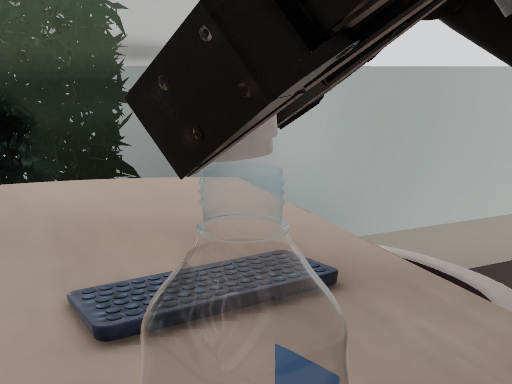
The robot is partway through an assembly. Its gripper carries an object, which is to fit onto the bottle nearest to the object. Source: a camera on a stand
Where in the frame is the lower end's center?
(223, 155)

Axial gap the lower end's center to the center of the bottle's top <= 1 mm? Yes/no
No

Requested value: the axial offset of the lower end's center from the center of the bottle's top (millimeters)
8

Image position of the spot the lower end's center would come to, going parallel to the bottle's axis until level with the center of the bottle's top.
(223, 181)

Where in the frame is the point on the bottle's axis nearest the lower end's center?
(242, 151)

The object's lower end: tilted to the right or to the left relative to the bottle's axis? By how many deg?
3° right

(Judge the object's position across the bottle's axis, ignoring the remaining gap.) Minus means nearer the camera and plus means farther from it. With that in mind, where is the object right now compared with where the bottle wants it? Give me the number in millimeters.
-7 mm

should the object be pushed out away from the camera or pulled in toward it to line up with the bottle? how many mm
pushed out away from the camera, 7 mm

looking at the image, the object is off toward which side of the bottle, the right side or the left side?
the left side

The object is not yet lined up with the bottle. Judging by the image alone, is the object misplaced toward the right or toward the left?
Toward the left
